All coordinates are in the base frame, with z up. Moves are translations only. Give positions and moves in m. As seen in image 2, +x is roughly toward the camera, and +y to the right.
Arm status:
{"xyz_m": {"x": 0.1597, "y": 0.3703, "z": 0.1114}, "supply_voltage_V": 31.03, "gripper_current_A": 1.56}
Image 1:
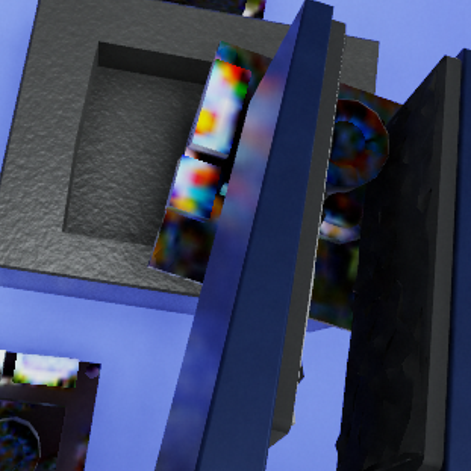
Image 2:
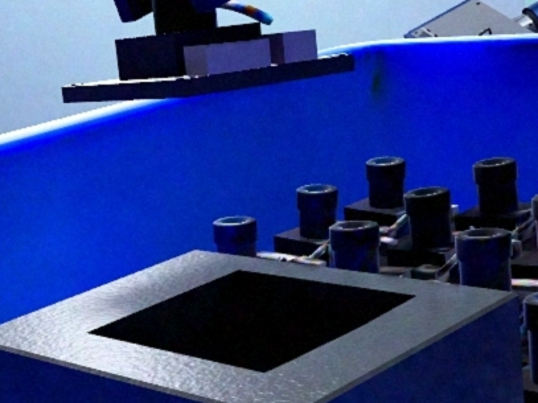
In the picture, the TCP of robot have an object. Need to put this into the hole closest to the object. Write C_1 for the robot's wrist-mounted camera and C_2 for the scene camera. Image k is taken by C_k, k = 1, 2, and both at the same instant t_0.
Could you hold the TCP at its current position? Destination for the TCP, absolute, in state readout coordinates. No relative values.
{"x": 0.1597, "y": 0.3703, "z": 0.1114}
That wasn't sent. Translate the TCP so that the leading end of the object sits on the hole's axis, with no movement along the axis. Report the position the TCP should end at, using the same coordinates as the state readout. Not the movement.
{"x": 0.1817, "y": 0.3713, "z": 0.1114}
